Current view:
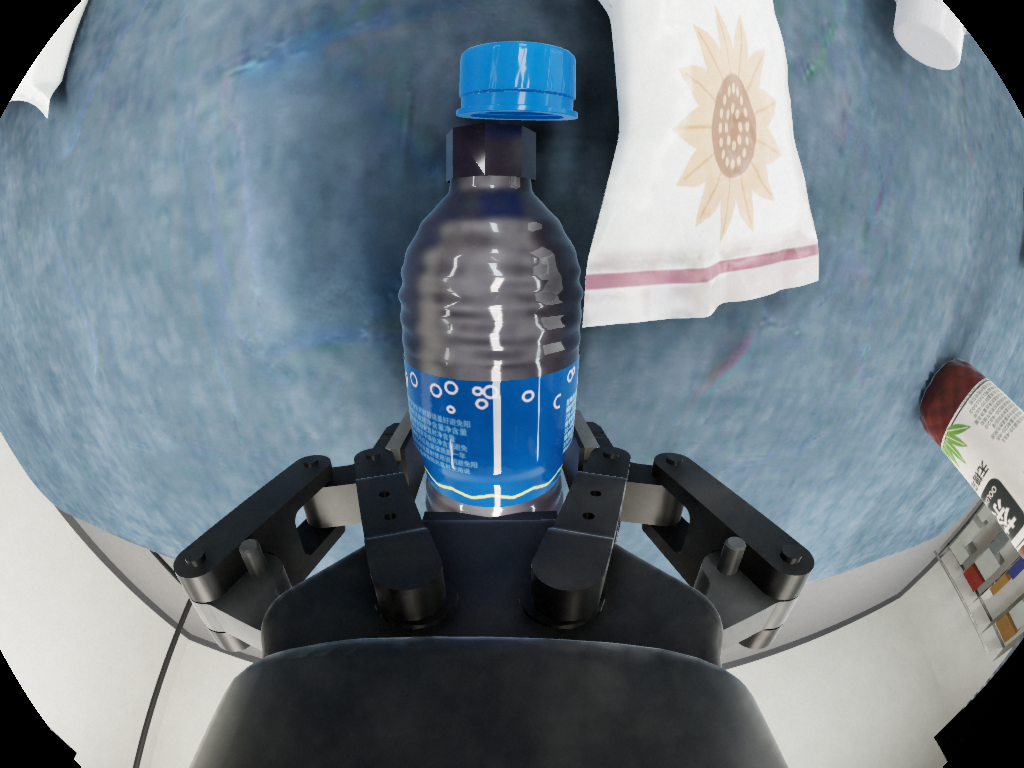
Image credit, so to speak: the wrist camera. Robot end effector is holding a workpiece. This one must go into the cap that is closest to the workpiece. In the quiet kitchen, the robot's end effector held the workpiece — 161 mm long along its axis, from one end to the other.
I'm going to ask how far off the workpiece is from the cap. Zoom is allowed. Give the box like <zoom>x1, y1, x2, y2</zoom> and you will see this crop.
<zoom>290, 70, 640, 420</zoom>
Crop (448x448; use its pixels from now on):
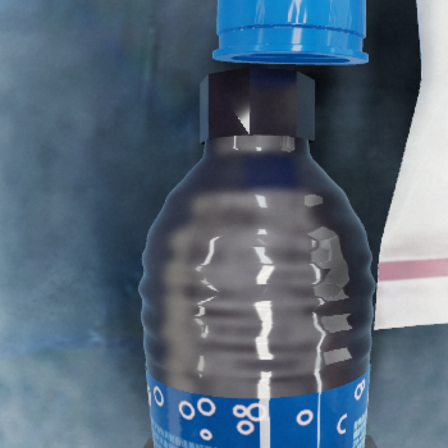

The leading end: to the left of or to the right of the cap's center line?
left

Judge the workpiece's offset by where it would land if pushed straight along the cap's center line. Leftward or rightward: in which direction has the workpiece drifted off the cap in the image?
Leftward

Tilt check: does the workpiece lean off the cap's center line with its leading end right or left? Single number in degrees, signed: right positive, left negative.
-1

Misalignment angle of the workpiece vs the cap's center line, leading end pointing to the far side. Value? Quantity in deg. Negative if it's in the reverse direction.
11

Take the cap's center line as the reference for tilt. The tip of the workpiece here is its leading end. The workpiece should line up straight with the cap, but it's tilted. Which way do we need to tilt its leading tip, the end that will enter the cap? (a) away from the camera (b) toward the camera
b

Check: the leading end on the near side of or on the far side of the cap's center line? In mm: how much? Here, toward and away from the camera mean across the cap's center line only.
Can't tell exactly from this view: somewhere between 7 mm to the far side and 20 mm to the far side. A closer look or another angle would help.
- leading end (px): (256, 80)
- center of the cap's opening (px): (290, 58)
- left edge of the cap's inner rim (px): (230, 58)
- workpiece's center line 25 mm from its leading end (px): (256, 184)
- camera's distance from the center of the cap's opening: 11.5 cm
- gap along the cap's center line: 5 mm
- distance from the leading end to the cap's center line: 11 mm
